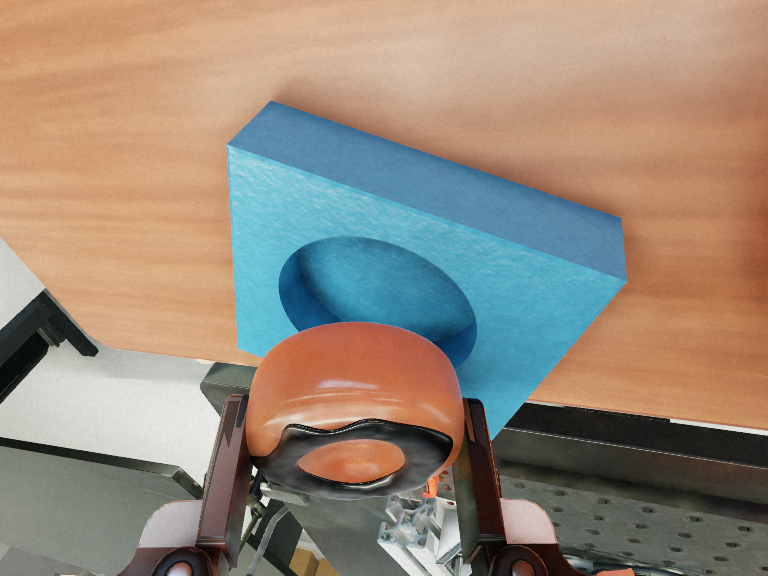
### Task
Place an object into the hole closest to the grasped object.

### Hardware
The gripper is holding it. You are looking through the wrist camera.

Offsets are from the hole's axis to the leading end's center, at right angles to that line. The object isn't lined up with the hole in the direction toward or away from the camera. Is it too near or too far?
Too far
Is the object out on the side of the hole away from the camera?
Yes
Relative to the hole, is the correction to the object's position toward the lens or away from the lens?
Toward the lens
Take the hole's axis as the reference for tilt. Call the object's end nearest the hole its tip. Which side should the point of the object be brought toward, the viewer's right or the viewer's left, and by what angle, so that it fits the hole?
The viewer's right, 17°
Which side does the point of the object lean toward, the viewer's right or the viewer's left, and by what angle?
The viewer's left, 17°
